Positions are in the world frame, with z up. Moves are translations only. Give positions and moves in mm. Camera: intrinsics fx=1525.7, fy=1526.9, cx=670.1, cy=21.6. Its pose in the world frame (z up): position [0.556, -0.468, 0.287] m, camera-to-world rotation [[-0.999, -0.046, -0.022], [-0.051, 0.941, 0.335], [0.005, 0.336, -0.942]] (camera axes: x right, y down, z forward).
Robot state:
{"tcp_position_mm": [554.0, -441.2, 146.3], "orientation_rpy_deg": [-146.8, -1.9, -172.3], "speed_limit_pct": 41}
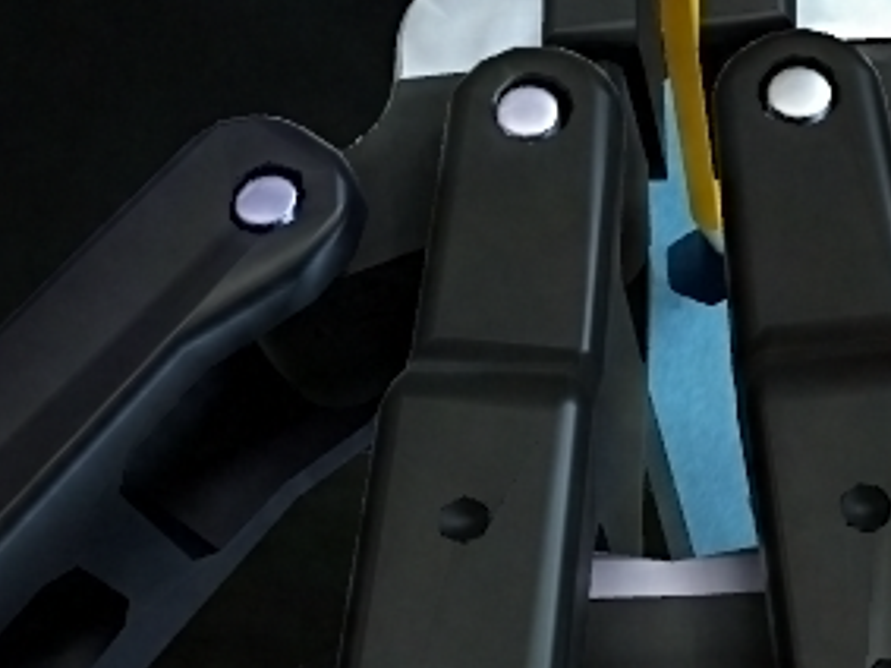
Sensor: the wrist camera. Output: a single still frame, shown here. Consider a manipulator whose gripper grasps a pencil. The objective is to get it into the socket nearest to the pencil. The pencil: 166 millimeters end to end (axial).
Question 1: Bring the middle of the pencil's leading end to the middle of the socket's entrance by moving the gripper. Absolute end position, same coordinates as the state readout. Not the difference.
[556.0, -438.8, 144.6]
